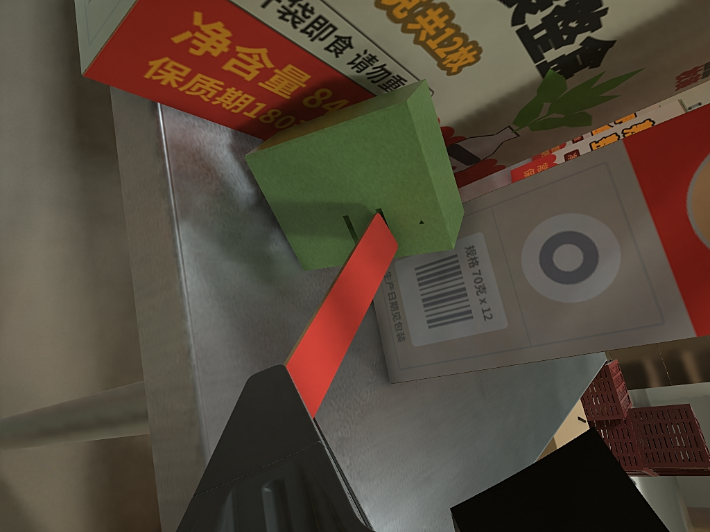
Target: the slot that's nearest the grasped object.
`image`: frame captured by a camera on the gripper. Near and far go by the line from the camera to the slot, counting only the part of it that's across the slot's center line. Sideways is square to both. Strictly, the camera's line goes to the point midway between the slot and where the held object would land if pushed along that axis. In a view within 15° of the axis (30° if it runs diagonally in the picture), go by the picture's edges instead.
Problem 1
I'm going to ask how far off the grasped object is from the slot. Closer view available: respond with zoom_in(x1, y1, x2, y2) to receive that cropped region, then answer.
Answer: zoom_in(260, 200, 480, 420)
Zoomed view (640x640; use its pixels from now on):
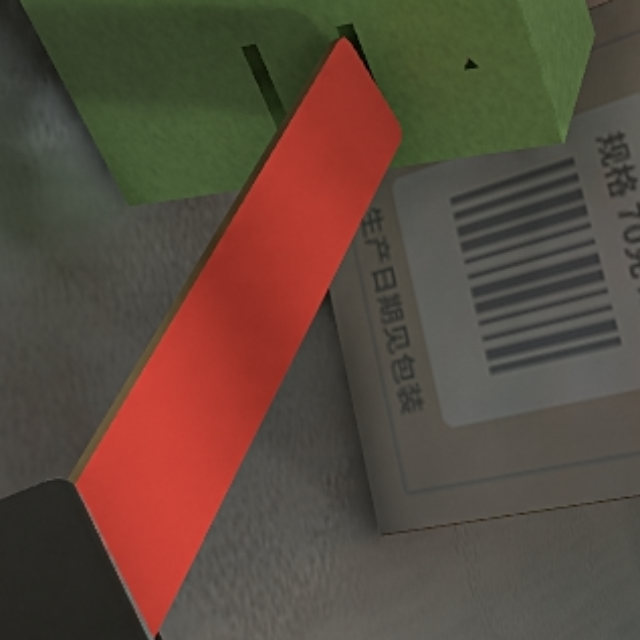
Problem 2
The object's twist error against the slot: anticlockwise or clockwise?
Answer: The twist error is anticlockwise.
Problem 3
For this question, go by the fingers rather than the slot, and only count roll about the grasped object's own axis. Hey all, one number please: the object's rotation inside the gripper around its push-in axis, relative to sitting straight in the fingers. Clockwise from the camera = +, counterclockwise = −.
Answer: -19°
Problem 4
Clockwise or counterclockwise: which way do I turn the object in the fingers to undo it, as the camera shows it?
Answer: clockwise
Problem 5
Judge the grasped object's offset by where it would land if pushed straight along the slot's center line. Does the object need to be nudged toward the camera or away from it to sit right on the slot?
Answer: Away from it
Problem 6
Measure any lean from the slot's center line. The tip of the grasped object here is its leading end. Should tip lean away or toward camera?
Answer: away
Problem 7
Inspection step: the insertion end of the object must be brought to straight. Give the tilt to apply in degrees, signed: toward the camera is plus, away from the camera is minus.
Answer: -10°
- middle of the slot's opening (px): [367, 83]
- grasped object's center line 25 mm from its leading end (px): [305, 204]
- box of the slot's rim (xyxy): [335, 23, 397, 141]
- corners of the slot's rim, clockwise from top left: [335, 26], [352, 23], [397, 138], [381, 141]
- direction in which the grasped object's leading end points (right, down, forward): [0.39, -0.68, 0.63]
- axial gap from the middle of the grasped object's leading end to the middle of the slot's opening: 4.1 mm
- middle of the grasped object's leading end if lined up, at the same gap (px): [359, 98]
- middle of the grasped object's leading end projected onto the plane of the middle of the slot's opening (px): [378, 70]
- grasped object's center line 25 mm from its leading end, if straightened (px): [316, 184]
